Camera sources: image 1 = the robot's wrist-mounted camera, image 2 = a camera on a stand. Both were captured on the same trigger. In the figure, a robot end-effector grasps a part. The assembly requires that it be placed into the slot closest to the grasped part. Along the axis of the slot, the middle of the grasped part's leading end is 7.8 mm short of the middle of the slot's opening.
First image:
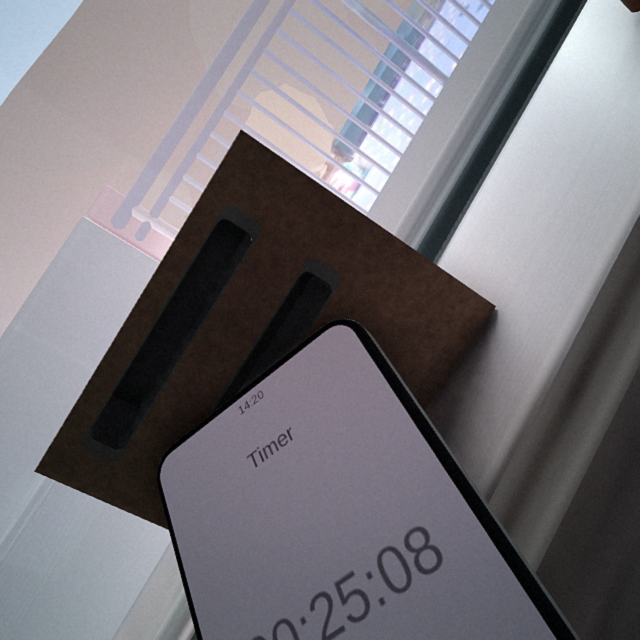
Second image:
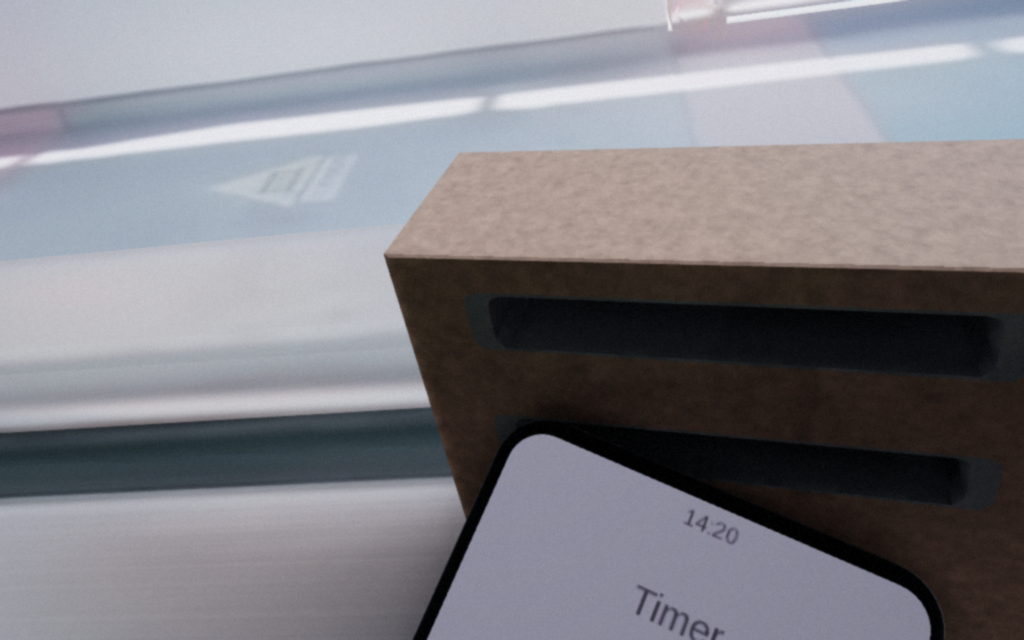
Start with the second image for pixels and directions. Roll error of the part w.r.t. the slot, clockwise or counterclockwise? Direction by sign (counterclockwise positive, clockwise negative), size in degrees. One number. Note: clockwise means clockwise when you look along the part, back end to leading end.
-14
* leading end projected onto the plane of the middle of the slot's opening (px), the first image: (251, 380)

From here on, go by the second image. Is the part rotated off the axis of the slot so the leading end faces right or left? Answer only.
right

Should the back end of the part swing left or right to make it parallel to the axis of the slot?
right
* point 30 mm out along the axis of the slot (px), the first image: (258, 426)
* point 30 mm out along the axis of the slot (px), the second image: (702, 611)
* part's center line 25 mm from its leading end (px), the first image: (286, 464)
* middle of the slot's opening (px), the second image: (723, 458)
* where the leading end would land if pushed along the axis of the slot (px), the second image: (726, 456)
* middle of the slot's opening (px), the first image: (252, 383)

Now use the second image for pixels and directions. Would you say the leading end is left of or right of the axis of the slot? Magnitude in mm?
0.5 mm right

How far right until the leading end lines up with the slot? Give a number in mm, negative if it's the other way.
-0.5

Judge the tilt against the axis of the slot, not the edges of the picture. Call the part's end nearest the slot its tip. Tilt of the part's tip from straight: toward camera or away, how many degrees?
Toward, 33°

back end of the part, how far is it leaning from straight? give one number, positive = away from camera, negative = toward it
+33°
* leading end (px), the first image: (253, 390)
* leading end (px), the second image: (722, 492)
